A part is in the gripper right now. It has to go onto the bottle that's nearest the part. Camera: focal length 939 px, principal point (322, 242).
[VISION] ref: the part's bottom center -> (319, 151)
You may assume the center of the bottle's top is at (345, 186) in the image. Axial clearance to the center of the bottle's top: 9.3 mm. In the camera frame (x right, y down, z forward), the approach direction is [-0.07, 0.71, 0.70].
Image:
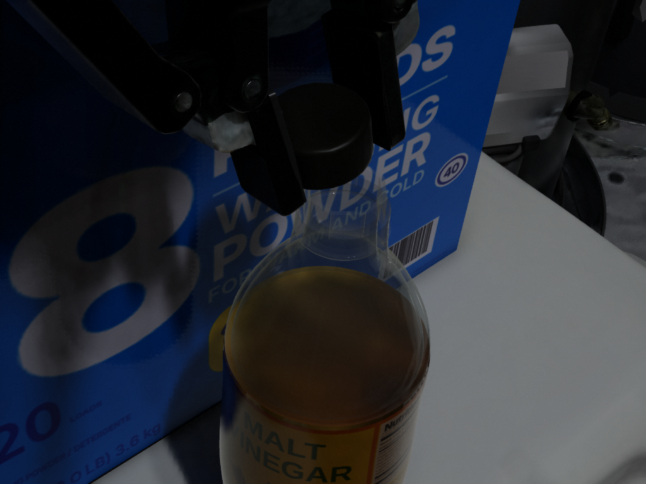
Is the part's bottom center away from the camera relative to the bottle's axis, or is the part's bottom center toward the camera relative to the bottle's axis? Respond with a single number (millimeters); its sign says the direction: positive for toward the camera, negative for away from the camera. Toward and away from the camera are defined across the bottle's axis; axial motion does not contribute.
-3.0

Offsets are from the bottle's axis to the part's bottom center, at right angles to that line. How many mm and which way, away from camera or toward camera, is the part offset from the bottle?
3.0 mm away from the camera.
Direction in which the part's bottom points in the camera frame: [0.07, 0.65, 0.76]

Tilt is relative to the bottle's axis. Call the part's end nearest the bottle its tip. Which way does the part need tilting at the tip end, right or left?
Left

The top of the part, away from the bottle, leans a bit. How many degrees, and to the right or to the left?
8° to the left

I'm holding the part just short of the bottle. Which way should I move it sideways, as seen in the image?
Right.
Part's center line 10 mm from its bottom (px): (316, 124)

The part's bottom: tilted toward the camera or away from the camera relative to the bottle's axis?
Away
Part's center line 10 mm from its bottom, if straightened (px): (321, 122)
